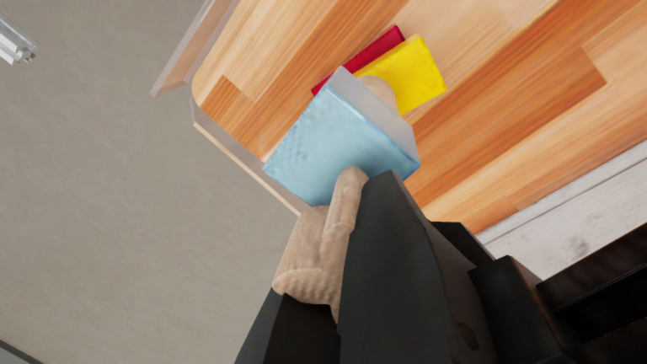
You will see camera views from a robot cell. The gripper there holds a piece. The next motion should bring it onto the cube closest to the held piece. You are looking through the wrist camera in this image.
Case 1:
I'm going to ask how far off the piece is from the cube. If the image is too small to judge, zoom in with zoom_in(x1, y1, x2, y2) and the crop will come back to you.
zoom_in(180, 24, 520, 364)
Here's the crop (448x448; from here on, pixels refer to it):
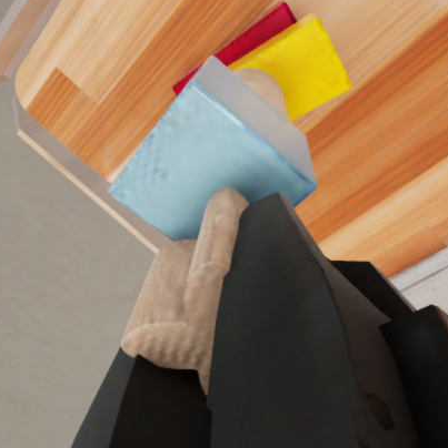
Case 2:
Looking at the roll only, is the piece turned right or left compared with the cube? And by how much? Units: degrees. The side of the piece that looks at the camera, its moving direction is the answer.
2° left
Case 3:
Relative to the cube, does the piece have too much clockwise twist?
No.
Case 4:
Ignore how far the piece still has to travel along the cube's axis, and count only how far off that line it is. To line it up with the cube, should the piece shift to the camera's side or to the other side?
the camera's side
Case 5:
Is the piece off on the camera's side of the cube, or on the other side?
the other side
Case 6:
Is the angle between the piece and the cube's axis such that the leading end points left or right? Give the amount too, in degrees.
0°
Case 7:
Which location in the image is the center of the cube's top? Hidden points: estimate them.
(206, 190)
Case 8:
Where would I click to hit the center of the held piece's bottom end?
(233, 258)
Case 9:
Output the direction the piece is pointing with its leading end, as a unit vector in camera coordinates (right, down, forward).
[0.16, -0.47, 0.87]
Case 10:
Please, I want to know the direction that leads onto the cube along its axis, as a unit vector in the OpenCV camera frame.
[0.16, -0.49, 0.86]
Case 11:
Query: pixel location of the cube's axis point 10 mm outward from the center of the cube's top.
(199, 216)
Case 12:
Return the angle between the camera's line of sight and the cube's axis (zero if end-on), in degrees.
28
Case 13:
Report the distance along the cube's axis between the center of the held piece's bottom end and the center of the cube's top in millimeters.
1 mm
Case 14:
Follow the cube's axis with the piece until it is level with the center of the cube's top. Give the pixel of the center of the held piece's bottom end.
(233, 256)
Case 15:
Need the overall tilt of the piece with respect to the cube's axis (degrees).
1
